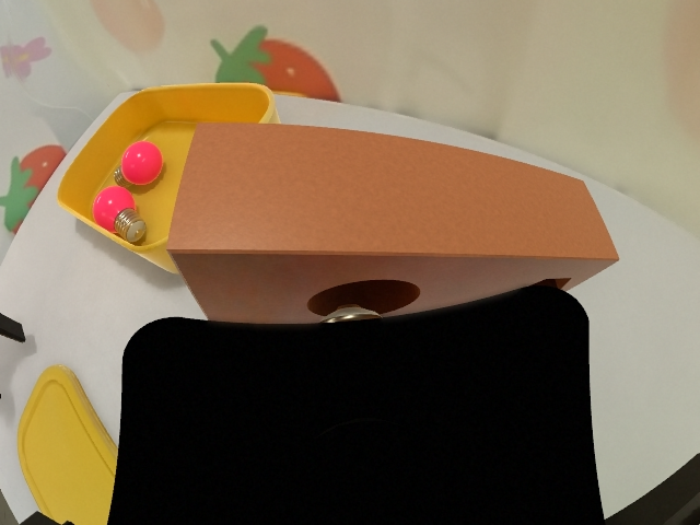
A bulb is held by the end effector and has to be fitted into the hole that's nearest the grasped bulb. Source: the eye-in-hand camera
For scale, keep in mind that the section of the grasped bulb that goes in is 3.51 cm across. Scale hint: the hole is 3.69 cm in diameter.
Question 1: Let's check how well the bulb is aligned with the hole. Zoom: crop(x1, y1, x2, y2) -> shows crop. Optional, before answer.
crop(220, 160, 500, 440)
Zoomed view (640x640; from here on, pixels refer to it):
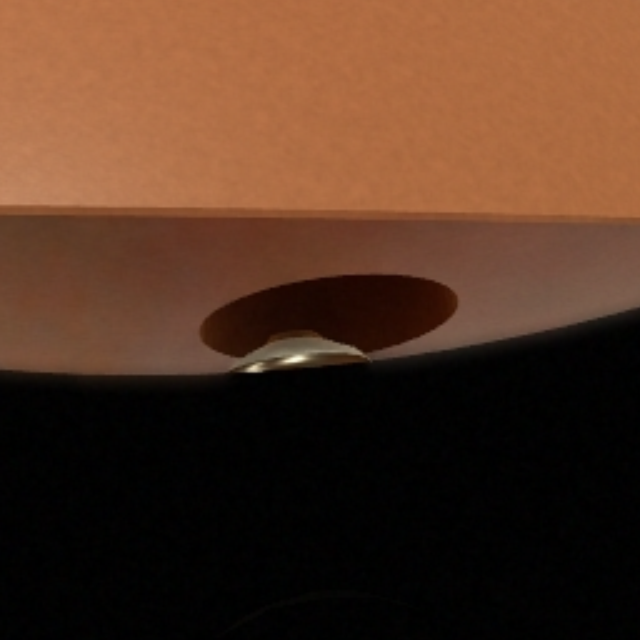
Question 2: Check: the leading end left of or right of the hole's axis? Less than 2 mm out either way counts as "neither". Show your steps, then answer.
Leading end at [292, 333], hole at [329, 325]
Gap along the axis ≈ 0.0 mm
Pushed straight in, it lands at [292, 332]
Its miss has a component of 37.5 px left
Scale that way ≈ 7.03 px/mm
Offset = 37.5 / 7.03 = 5.3 mm
Final answer: Left
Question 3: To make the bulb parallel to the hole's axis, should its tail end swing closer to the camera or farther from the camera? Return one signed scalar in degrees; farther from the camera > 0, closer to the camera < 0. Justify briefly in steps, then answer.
Leading end at [292, 333]
10 mm back along its center line: [301, 401]
If it were straight, that would be at [300, 400]
The difference has a component of 0.7 px farther from the camera
At about 1.51 px/mm, that's 0.7 / 1.51 = 0.5 mm
Its tail end leans asin(0.5 / 10) = 3° that way, so its leading end points closer to the camera
Final answer: -3
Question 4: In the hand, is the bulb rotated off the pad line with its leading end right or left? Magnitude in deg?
Can't tell exactly from this view: somewhere between 24° left and 6° right. I'd look again from closer, or from another side.
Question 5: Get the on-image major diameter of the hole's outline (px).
261 px
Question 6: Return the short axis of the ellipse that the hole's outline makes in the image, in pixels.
82 px
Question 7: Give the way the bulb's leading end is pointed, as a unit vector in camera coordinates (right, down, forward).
[-0.11, -0.92, 0.38]
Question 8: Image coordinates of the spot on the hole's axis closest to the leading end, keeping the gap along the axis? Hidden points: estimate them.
[329, 325]
